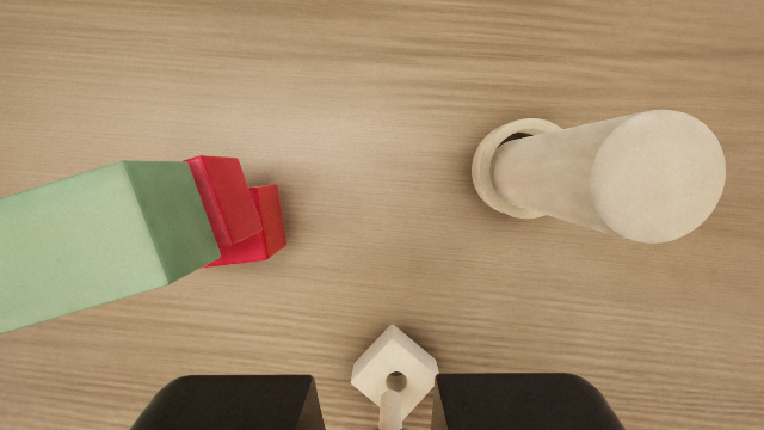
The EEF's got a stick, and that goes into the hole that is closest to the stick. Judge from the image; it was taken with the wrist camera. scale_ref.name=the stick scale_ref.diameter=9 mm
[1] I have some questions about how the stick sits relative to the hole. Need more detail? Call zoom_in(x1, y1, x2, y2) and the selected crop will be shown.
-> zoom_in(350, 310, 470, 430)
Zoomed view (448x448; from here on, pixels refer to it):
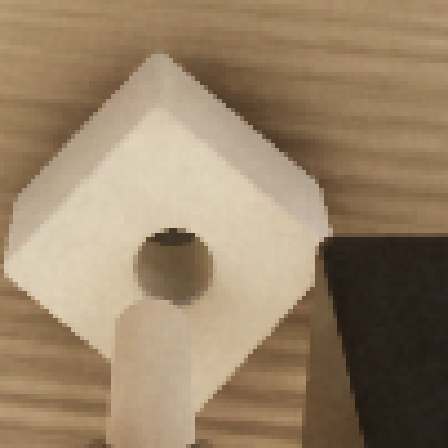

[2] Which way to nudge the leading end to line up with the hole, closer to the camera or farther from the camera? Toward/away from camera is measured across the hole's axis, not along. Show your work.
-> Leading end at [152, 332], hole at [174, 269]
Gap along the axis ≈ 7.5 mm
Pushed straight in, it lands at [152, 294]
Its miss has a component of 25.6 px farther from the camera
Scale that way ≈ 7.83 px/mm
Offset = 25.6 / 7.83 = 3.3 mm
So: closer

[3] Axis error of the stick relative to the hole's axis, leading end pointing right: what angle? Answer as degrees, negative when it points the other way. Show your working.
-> Leading end at [152, 332]
10 mm back along its center line: [152, 388]
If it were straight, that would be at [153, 389]
The difference has a component of 0.9 px left
At about 9.21 px/mm, that's 0.9 / 9.21 = 0.1 mm
Its tail end leans asin(0.1 / 10) = 1° that way, so its leading end points right
So: +1

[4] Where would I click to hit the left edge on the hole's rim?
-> [134, 269]

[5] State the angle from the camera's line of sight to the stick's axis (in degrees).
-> 33

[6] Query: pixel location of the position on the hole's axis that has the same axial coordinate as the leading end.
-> [175, 306]
